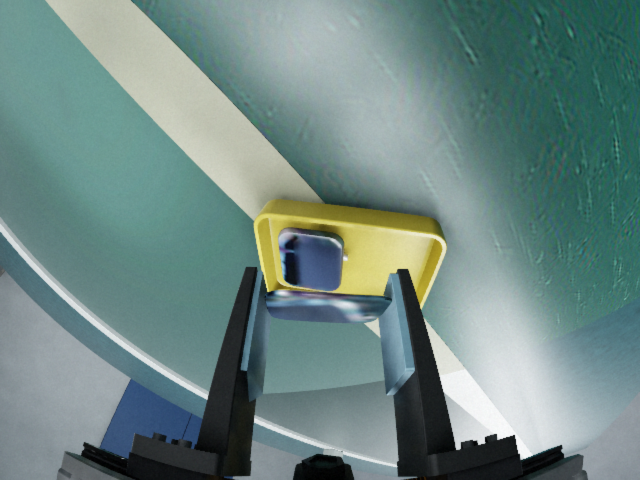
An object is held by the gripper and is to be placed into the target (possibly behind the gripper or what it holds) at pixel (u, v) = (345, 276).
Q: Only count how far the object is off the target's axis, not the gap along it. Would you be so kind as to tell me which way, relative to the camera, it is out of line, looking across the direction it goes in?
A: Toward the camera
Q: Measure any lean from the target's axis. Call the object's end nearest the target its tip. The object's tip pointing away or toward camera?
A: toward
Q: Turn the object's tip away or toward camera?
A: away
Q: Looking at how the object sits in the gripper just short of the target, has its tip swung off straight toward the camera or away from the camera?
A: Its tip has swung 19° toward the camera.
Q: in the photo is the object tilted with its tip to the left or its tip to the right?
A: left
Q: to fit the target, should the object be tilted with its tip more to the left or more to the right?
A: right
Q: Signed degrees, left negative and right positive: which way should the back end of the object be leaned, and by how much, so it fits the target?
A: -9°
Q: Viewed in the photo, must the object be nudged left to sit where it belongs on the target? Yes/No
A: No
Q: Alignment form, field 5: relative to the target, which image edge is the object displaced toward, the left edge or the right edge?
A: Left edge
